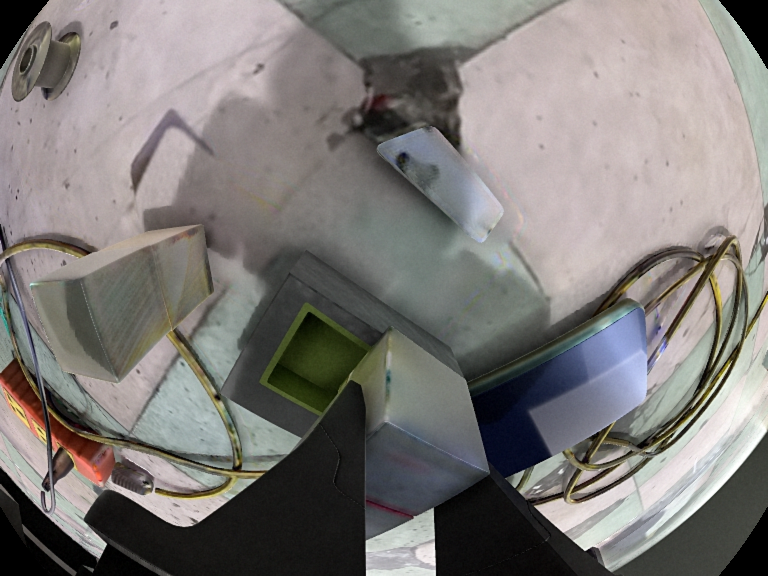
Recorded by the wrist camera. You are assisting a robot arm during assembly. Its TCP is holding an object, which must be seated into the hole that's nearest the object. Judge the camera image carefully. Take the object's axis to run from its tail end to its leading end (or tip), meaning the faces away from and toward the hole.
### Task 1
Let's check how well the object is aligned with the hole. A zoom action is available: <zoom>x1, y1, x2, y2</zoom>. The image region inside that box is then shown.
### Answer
<zoom>110, 106, 580, 576</zoom>
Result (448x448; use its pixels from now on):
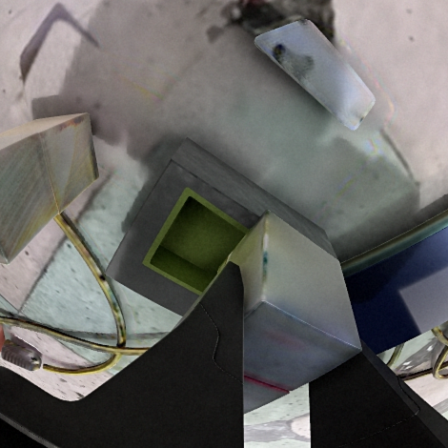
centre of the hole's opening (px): (210, 257)
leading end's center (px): (279, 264)
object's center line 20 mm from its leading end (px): (279, 301)
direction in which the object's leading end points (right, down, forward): [0.04, -0.38, 0.92]
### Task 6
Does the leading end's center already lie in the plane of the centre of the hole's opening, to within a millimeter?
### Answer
no
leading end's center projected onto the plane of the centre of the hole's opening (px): (277, 253)
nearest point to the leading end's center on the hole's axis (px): (208, 269)
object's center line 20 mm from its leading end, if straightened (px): (285, 301)
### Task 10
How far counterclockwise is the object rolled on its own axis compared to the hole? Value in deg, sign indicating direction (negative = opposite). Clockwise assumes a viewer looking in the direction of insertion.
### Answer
0
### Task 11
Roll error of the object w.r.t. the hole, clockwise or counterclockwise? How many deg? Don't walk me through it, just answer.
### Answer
0°
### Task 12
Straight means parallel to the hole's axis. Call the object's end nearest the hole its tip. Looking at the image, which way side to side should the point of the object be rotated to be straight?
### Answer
Left
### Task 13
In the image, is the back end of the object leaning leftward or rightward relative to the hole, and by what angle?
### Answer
Leftward, 6°
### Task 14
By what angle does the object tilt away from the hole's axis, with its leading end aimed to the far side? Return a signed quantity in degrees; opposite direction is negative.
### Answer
-1
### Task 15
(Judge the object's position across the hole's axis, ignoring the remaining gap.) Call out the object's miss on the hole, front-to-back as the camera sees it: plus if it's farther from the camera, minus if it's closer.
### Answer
-2.3 mm
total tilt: 6°
